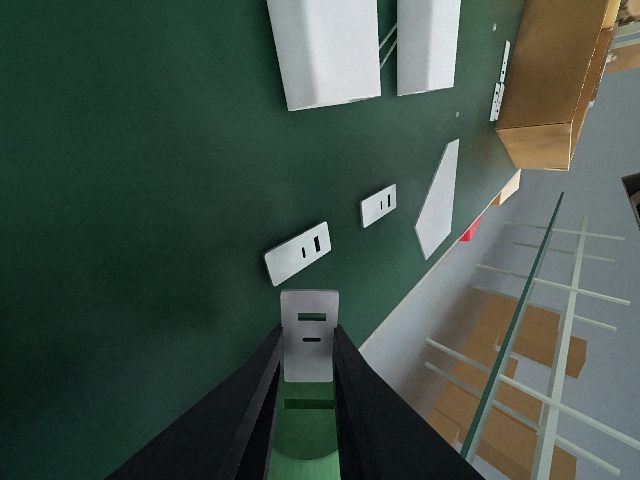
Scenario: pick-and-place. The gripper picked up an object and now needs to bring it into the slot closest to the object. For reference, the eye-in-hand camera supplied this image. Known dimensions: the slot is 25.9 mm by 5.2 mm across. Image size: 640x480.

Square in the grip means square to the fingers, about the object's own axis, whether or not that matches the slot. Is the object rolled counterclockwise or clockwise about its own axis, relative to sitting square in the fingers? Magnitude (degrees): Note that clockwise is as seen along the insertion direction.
1° counterclockwise
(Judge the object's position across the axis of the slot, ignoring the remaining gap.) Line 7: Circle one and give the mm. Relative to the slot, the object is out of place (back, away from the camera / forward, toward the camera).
Forward, toward the camera, 2.6 mm
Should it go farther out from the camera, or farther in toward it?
Farther out from the camera, 2.6 mm.
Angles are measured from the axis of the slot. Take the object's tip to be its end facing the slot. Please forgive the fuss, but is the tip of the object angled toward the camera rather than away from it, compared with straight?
No
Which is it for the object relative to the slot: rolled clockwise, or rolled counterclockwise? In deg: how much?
2° counterclockwise
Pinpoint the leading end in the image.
(308, 380)
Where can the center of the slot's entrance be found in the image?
(308, 404)
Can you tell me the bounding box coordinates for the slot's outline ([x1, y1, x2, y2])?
[282, 398, 334, 409]
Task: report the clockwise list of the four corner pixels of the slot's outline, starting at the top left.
(283, 398), (334, 399), (334, 409), (282, 408)
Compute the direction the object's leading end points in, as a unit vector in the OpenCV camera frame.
[-0.03, 0.92, 0.40]
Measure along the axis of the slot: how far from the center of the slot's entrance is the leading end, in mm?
18.2 mm
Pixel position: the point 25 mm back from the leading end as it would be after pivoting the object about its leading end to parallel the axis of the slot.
(308, 335)
